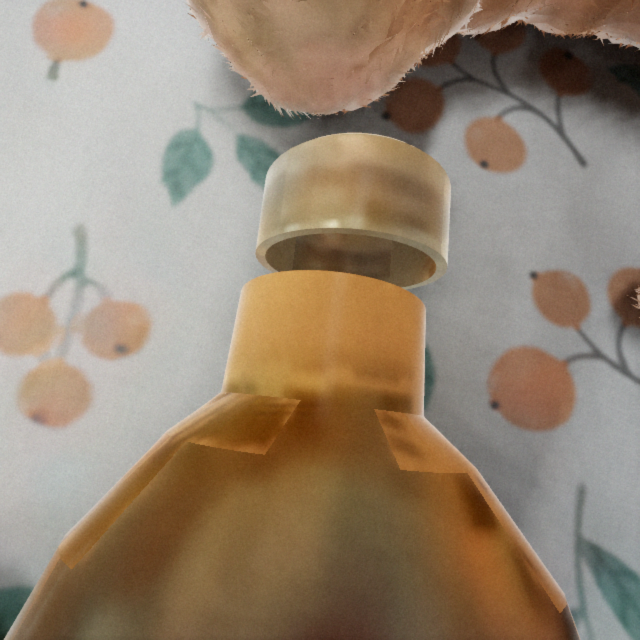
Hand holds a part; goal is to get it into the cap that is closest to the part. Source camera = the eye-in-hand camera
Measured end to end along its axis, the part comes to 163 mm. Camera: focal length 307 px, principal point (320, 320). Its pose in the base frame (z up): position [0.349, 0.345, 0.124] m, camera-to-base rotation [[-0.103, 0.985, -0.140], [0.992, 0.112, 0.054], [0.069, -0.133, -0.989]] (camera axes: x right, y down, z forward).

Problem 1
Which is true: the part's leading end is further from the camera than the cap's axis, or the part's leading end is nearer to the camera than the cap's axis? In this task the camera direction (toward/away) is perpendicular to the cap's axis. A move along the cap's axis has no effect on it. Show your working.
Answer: Leading end at (331, 309), cap at (348, 268)
Gap along the axis ≈ 10.3 mm
Pushed straight in, it lands at (336, 259)
Its miss has a component of 8.4 px nearer to the camera
Scale that way ≈ 1.55 px/mm
Offset = 8.4 / 1.55 = 5.4 mm
Answer: nearer
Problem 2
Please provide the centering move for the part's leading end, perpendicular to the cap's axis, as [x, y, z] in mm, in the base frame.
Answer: [0.0, 3.2, -5.1]
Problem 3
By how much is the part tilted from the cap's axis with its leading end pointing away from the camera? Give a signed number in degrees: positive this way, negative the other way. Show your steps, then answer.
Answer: If it were straight, the part would be seen about 80° from end-on
It's seen about 72° from end-on
Its rear end leans 80 - 72 = 8° nearer to the camera, so its leading end points further from the camera
Answer: +8
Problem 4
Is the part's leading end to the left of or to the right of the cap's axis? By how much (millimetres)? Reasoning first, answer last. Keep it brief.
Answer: Leading end at (331, 309), cap at (348, 268)
Gap along the axis ≈ 10.3 mm
Pushed straight in, it lands at (336, 259)
Its miss has a component of 12.4 px to the left
Scale that way ≈ 4.78 px/mm
Offset = 12.4 / 4.78 = 2.6 mm
Answer: 2.6 mm left
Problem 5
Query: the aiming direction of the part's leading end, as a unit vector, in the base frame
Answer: [-0.99, 0.02, -0.14]
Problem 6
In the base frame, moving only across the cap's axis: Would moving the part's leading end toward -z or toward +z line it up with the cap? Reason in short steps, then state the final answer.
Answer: Move to the right ≈ 2.6 mm, along [0.00, 0.99, 0.11]
Move further from the camera ≈ 5.4 mm, along [0.00, 0.11, -0.99]
z: 2.6 × 0.11 + 5.4 × -0.99 = -5.1 mm
Answer: -z
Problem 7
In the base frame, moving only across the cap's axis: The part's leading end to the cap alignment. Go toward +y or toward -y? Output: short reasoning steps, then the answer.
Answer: Move to the right ≈ 2.6 mm, along [0.00, 0.99, 0.11]
Move further from the camera ≈ 5.4 mm, along [0.00, 0.11, -0.99]
y: 2.6 × 0.99 + 5.4 × 0.11 = 3.2 mm
Answer: +y
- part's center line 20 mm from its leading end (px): (319, 415)
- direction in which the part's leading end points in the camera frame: [0.11, -0.95, 0.28]
